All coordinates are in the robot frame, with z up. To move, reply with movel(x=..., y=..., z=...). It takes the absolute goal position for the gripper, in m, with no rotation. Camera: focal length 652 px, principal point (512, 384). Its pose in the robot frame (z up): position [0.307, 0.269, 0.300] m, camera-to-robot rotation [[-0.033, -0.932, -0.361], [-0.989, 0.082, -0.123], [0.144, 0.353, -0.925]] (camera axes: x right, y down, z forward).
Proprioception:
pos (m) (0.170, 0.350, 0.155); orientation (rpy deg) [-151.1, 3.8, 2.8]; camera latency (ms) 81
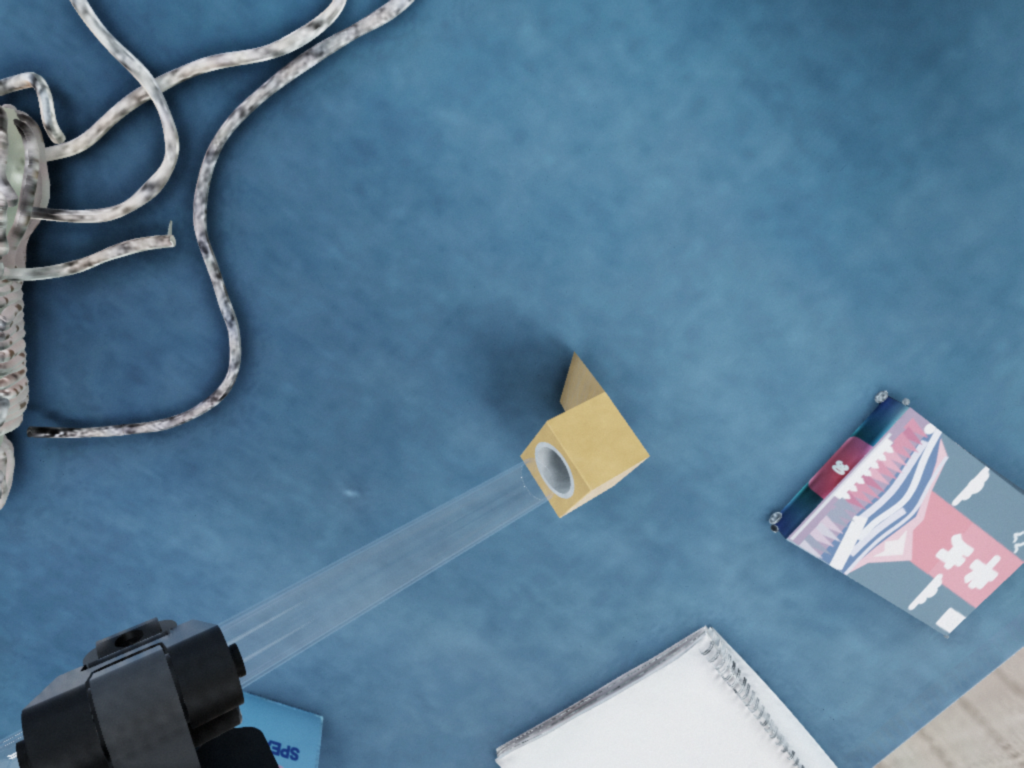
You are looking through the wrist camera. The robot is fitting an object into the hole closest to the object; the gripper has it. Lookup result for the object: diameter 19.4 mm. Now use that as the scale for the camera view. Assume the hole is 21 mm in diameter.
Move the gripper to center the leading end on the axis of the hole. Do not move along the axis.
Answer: movel(x=0.177, y=0.347, z=0.163)
